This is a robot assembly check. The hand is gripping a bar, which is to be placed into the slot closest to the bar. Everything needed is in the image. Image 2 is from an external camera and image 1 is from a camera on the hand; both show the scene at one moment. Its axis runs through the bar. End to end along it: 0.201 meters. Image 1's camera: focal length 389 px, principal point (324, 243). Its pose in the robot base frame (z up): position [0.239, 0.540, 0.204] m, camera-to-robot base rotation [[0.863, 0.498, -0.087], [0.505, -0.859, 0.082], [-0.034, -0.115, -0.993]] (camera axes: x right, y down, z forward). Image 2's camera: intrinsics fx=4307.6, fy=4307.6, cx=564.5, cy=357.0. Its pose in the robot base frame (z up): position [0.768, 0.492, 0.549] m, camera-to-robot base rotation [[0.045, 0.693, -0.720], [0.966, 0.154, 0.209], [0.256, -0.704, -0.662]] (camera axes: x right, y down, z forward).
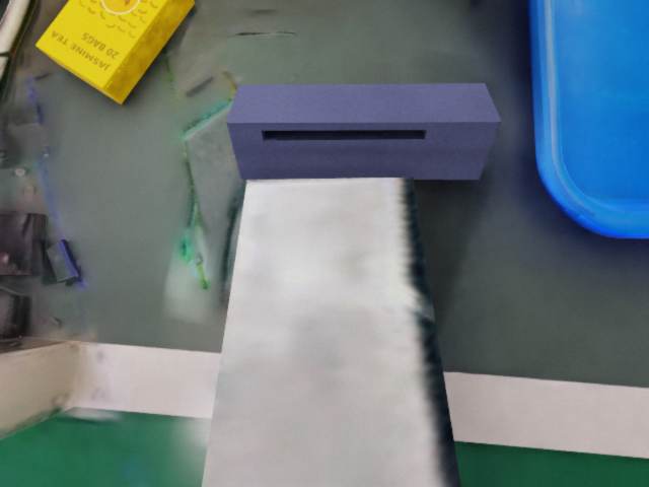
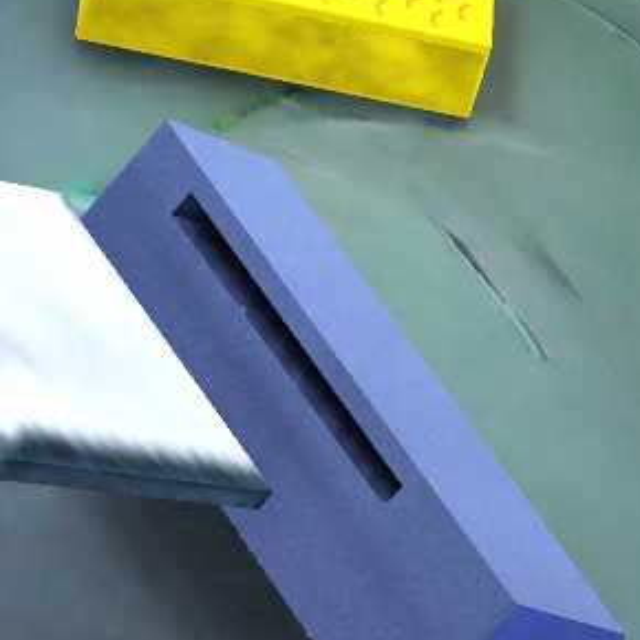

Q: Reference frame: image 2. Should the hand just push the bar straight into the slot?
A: Not yet. Tilt the bar's back end 7° up in the image and 2° toward the camera, pivoting on its leading end. Move the bar 7.7 mm up in the image and 11.5 mm toward the camera. Then guide it straight in.
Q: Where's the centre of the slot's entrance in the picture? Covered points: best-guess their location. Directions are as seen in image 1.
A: (343, 135)
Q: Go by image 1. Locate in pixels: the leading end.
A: (329, 182)
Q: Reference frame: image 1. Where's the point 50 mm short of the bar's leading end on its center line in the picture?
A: (329, 274)
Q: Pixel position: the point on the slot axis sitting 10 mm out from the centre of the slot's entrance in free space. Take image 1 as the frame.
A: (343, 148)
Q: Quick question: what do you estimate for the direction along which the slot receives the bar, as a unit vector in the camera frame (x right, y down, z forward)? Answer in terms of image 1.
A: [0.03, -0.78, 0.63]
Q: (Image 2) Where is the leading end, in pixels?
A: (156, 348)
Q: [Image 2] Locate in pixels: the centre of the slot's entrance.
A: (283, 346)
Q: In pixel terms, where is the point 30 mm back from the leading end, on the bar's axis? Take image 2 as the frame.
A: (36, 330)
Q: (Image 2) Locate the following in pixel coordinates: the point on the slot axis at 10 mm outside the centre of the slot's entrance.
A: (249, 334)
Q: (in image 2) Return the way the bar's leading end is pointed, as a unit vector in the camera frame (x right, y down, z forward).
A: [0.61, 0.11, 0.78]
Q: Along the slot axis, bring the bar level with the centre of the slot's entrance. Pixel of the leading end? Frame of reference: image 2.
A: (224, 371)
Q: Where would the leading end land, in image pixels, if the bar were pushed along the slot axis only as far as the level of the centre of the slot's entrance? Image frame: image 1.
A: (330, 156)
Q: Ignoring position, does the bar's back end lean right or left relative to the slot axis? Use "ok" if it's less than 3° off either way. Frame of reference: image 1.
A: ok
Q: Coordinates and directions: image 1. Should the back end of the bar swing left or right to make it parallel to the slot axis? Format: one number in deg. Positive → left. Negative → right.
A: +1
